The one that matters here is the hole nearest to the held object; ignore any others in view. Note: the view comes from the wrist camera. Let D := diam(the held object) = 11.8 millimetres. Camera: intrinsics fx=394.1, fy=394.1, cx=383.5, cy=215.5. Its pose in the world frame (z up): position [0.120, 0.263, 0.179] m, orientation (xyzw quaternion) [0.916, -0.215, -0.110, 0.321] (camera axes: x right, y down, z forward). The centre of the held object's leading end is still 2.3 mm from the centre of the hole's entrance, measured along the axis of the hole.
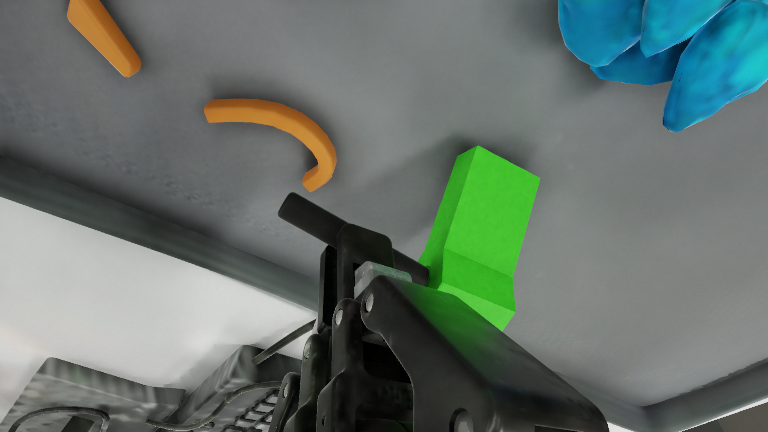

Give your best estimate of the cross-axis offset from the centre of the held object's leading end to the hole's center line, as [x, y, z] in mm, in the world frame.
[-3.4, -2.4, -5.0]
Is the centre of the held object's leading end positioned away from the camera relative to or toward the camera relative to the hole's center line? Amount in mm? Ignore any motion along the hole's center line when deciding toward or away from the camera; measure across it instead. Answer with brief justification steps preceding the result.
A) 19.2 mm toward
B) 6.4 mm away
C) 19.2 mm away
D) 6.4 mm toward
Leading end at (423, 281), hole at (423, 279)
Gap along the axis ≈ 2.3 mm
Pushed straight in, it lands at (428, 283)
Its miss has a component of 5.9 px toward the camera
Scale that way ≈ 0.92 px/mm
Offset = 5.9 / 0.92 = 6.4 mm
Answer: D
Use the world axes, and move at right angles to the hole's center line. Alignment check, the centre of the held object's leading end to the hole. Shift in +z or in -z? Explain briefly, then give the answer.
Move down in the image ≈ -0.4 mm, along [-0.59, -0.41, 0.70]
Move away from the camera ≈ 6.5 mm, along [-0.57, -0.40, -0.72]
z: -0.4 × 0.7 + 6.5 × -0.72 = -5.0 mm
Answer: -z
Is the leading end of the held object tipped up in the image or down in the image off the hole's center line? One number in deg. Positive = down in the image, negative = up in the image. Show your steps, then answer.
Leading end at (423, 281)
50 mm back along its center line: (322, 224)
If it were straight, that would be at (316, 237)
The difference has a component of 14.2 px up in the image
At about 2.48 px/mm, that's 14.2 / 2.48 = 5.7 mm
Its back end leans asin(5.7 / 50) = 7° that way, so its leading end points down in the image
Answer: +7
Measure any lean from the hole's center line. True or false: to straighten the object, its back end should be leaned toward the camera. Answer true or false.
true
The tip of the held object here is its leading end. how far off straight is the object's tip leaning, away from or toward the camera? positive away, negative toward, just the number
-2°
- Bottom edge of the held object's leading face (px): (417, 293)
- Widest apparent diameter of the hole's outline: 31 px
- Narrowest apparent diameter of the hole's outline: 12 px
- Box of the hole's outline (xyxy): [415, 265, 431, 294]
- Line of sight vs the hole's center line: 67°
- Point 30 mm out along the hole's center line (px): (363, 255)
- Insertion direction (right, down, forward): [0.89, 0.39, 0.25]
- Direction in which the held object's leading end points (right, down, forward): [0.85, 0.49, 0.20]
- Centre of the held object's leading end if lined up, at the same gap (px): (418, 278)
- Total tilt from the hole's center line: 7°
